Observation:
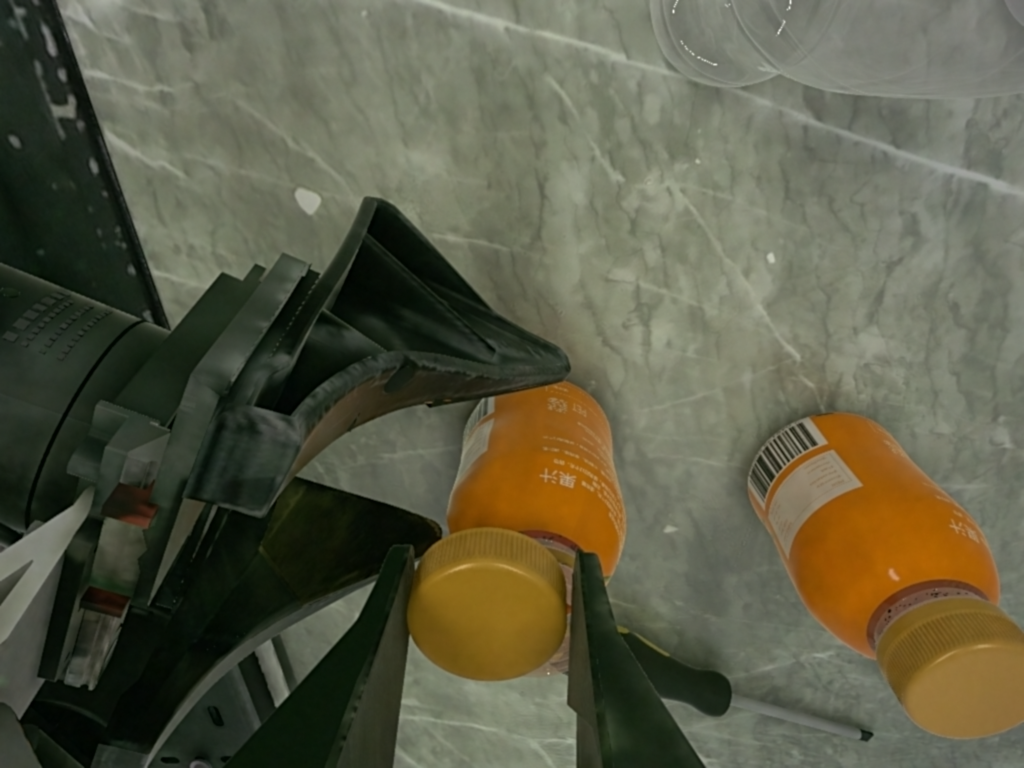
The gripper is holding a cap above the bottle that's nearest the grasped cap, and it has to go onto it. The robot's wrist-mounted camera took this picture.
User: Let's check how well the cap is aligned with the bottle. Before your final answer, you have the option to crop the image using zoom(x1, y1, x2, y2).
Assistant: zoom(290, 368, 690, 768)
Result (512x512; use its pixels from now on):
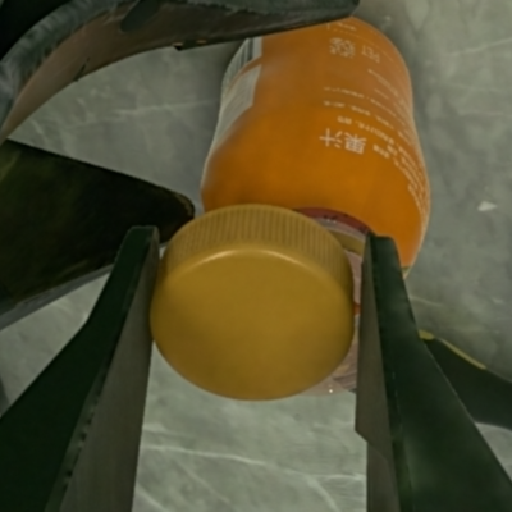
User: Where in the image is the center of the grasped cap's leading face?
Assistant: (255, 283)
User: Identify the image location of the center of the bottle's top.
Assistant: (312, 343)
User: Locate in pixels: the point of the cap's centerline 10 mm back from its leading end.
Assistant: (252, 319)
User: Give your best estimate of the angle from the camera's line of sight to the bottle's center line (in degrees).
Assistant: 47
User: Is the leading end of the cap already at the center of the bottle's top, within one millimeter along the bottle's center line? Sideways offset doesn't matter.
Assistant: no
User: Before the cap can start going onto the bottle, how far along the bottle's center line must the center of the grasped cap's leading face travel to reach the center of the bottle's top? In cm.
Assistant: 0.62 cm
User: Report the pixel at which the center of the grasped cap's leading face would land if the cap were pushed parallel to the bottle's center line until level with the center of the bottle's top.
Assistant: (258, 262)
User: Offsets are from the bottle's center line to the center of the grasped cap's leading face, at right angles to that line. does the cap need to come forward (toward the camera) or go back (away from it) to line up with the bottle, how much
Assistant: back, 22.2 mm
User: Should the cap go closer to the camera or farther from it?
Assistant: Farther
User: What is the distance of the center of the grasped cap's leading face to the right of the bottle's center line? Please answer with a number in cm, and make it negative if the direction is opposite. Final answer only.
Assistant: -1.29
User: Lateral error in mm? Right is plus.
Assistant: -12.9 mm
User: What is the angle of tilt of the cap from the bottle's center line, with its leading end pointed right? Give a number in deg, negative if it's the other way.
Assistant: -1
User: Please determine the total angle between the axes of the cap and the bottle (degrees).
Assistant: 1
